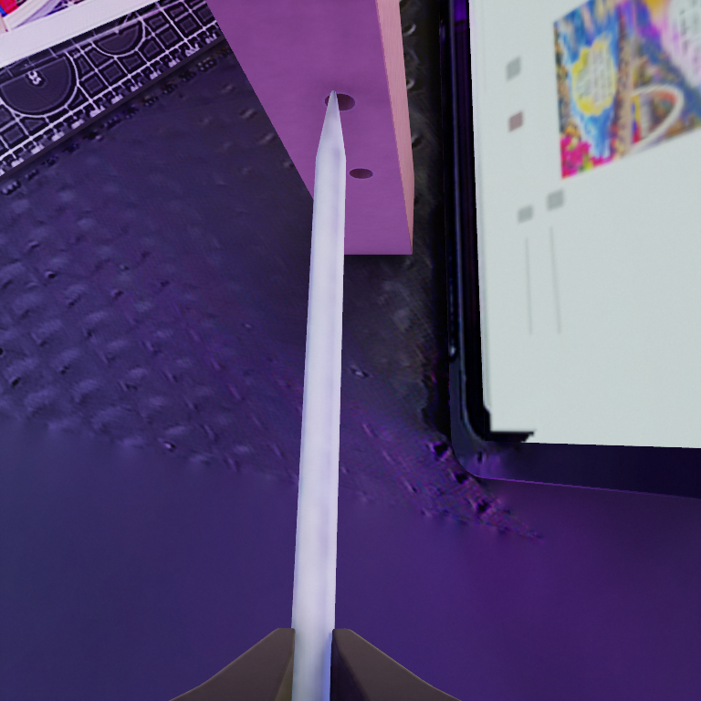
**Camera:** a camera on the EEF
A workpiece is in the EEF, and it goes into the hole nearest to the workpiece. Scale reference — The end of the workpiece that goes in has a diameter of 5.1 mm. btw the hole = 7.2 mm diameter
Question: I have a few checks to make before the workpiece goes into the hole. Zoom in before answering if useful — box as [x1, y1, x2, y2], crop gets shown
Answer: [210, 10, 420, 220]
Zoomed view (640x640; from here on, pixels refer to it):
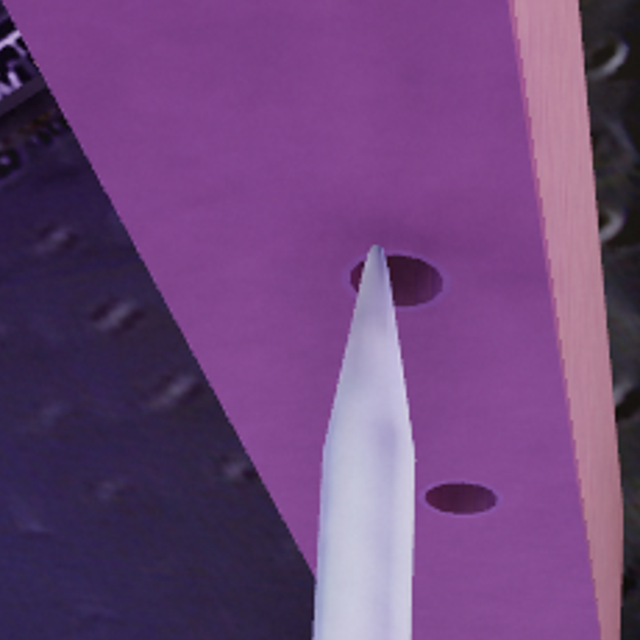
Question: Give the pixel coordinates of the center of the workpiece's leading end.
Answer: [376, 249]
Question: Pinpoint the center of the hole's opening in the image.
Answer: [396, 281]
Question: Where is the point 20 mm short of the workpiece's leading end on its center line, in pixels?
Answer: [368, 474]
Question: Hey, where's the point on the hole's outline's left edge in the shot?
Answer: [349, 278]
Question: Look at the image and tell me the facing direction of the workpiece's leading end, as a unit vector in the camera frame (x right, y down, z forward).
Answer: [0.02, -0.93, 0.38]
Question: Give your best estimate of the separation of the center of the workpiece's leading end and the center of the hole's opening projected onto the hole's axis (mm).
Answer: 1.8
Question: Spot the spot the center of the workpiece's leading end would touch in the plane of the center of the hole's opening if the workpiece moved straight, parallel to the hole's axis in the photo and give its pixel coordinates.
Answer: [377, 225]
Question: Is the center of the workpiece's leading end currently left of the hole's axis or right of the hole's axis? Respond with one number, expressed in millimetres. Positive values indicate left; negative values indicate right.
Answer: 1.6
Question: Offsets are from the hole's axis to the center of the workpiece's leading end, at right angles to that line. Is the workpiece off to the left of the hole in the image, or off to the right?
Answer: It's off to the left.
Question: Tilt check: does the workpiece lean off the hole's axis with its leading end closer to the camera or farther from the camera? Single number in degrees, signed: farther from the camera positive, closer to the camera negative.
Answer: 15
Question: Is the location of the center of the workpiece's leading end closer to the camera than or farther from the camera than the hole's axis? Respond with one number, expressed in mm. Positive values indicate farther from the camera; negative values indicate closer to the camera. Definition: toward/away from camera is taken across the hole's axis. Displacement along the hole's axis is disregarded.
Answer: -7.1
